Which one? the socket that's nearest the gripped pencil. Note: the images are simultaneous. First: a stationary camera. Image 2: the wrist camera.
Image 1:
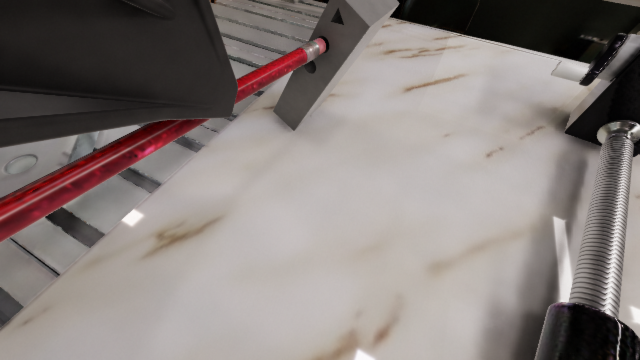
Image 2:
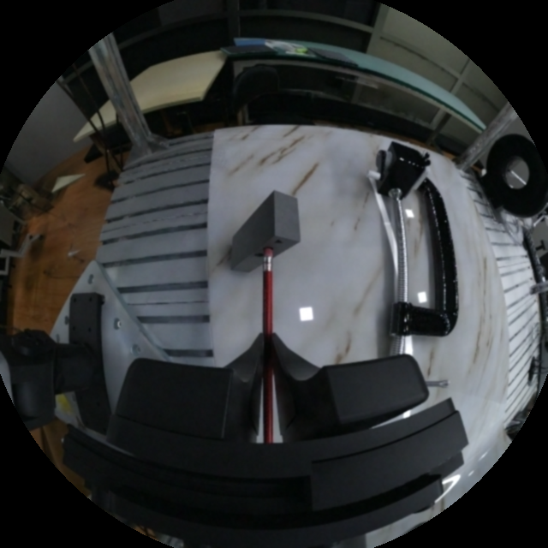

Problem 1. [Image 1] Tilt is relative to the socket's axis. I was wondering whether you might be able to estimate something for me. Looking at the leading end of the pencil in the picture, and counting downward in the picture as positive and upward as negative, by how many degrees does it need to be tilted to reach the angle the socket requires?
-3°

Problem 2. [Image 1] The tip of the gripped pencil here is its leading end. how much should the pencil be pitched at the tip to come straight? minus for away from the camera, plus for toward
+2°
